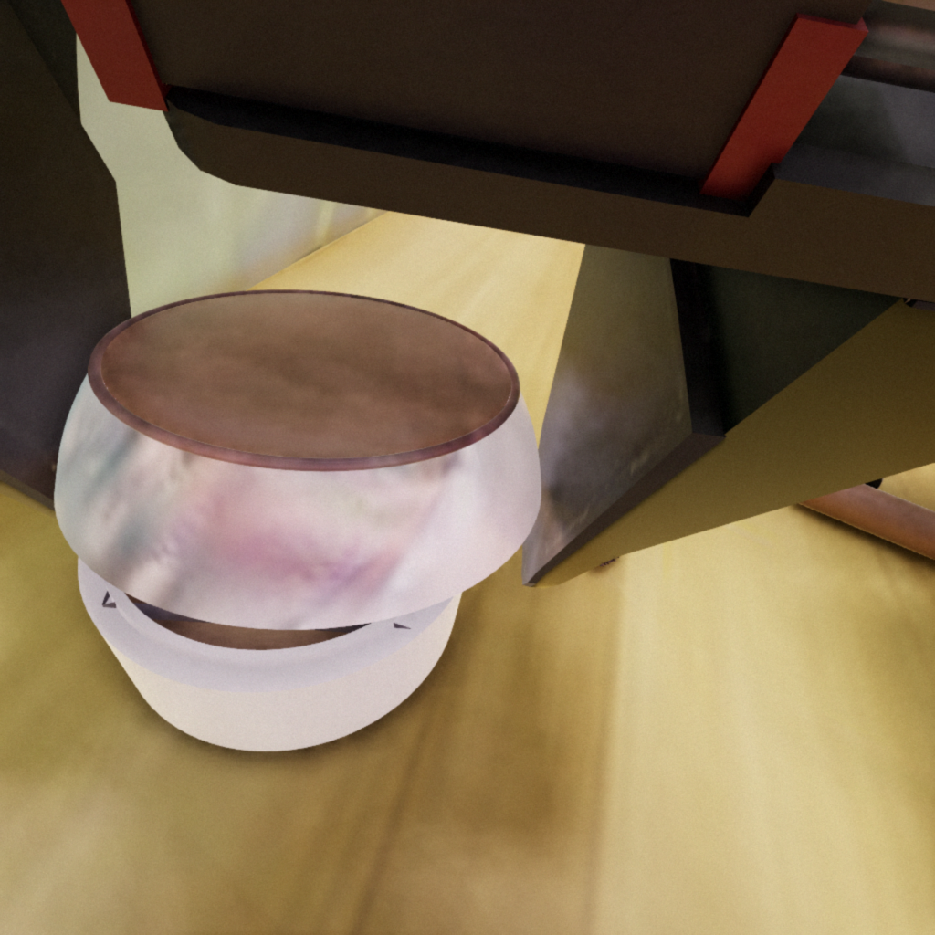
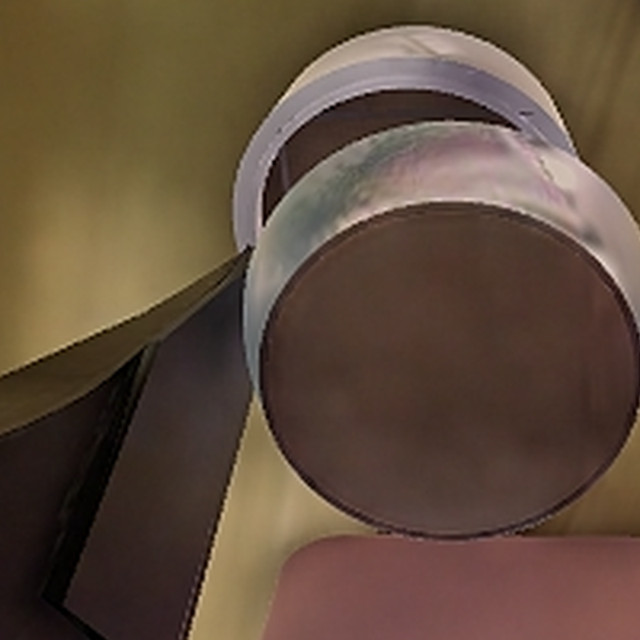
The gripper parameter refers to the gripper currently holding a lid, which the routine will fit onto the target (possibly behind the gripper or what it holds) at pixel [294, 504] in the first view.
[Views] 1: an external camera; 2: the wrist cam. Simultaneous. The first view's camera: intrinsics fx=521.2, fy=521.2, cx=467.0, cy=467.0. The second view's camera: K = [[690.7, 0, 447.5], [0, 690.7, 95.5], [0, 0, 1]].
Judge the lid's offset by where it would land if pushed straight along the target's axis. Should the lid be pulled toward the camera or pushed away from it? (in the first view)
pushed
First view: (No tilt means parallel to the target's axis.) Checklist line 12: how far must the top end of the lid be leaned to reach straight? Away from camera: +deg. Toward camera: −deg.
-7°
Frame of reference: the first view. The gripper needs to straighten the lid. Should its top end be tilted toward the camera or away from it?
toward
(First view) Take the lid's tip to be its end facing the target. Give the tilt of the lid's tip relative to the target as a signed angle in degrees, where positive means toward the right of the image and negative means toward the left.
-3°
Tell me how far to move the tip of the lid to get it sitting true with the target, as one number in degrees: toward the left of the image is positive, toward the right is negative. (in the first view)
-3°
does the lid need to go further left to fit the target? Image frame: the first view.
yes
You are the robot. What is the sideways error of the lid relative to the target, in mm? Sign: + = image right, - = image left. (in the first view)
+6.4 mm
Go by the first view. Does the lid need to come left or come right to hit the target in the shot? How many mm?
Left, 6.4 mm
